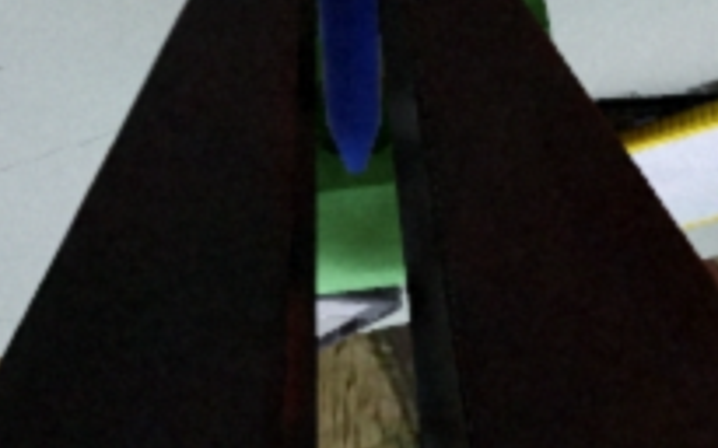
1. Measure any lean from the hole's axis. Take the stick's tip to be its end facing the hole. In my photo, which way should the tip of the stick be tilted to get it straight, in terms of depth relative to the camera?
Away from the camera
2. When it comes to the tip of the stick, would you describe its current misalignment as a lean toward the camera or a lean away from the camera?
Toward
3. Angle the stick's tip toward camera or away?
away
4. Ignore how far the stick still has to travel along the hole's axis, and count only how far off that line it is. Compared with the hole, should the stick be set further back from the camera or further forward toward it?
Further back
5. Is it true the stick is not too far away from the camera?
Yes
